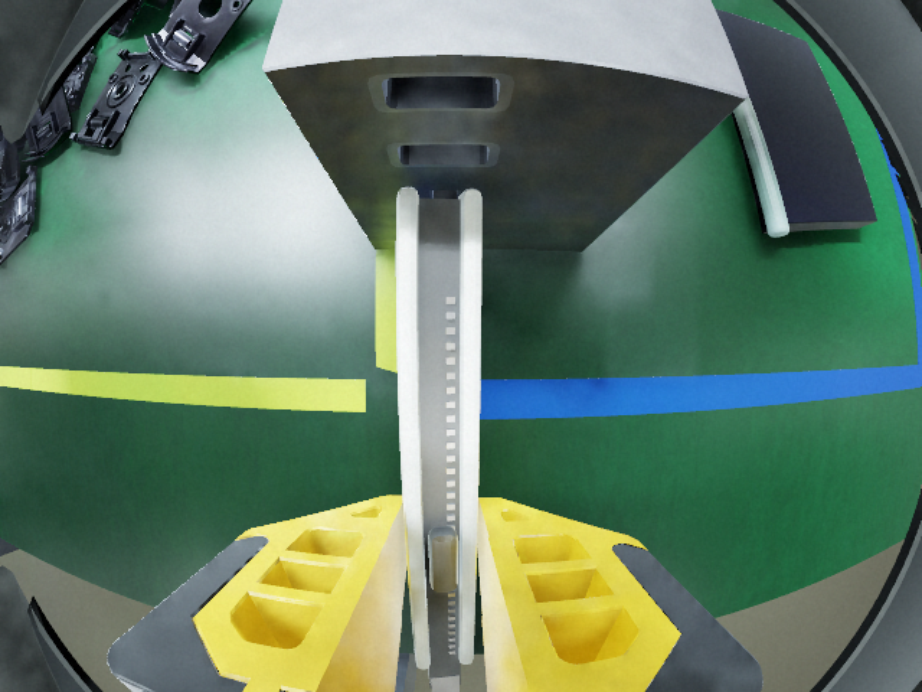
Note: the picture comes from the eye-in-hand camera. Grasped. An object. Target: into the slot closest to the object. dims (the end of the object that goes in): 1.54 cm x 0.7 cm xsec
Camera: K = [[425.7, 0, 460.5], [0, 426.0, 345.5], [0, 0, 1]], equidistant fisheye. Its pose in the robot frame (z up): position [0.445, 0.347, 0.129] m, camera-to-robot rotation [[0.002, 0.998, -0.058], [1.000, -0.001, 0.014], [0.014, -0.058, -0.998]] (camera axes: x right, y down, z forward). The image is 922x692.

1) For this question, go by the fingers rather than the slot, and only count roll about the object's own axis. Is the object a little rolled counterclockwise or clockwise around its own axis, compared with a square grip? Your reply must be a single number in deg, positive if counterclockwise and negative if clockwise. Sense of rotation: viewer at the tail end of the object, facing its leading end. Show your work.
Across its leading end, its midline runs from (397, 188) to (479, 191)
Square in the fingers, that would run from (397, 190) to (480, 189)
So it's rolled about 10° clockwise
So: -10
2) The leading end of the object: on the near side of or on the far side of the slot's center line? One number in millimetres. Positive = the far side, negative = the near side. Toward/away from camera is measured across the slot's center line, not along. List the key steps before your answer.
Leading end at (438, 189), slot at (443, 155)
Gap along the axis ≈ 4.8 mm
Pushed straight in, it lands at (438, 167)
Its miss has a component of 12.2 px to the far side
Scale that way ≈ 2.5 px/mm
Offset = 12.2 / 2.5 = 4.9 mm
So: 4.9
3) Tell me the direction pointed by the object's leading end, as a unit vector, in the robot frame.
[-0.97, 0.00, 0.22]
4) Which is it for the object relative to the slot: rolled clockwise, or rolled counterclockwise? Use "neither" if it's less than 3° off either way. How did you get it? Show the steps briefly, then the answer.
Across its leading end, its midline runs from (397, 188) to (479, 191)
Matched to the slot, that would run from (397, 190) to (479, 189)
So it's rolled about 9° clockwise
So: clockwise
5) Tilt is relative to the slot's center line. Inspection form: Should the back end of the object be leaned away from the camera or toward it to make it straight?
The back end should be leaned 13° toward the camera.
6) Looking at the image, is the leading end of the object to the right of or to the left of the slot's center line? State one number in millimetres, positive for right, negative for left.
-0.8
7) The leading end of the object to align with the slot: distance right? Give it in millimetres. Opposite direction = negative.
0.8
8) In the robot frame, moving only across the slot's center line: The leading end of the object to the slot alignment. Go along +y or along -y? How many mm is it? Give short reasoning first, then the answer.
Move right ≈ 0.8 mm, along [0.00, 1.00, -0.04]
Move to the far side ≈ -4.9 mm, along [0.00, -0.04, -1.00]
y: 0.8 × 1.0 + -4.9 × -0.04 = 1.0 mm
So: 1.0 mm +y
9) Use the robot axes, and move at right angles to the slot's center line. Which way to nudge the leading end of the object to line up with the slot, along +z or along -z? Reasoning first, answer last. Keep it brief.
Move right ≈ 0.8 mm, along [0.00, 1.00, -0.04]
Move to the far side ≈ -4.9 mm, along [0.00, -0.04, -1.00]
z: 0.8 × -0.04 + -4.9 × -1.0 = 4.9 mm
So: +z
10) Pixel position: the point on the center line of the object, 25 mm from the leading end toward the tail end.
(438, 323)
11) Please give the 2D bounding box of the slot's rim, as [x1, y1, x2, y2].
[396, 145, 490, 165]
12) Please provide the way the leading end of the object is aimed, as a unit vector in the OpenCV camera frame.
[0.00, -0.99, -0.17]
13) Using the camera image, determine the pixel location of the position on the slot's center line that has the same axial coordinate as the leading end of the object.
(443, 178)
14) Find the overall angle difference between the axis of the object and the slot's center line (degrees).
13
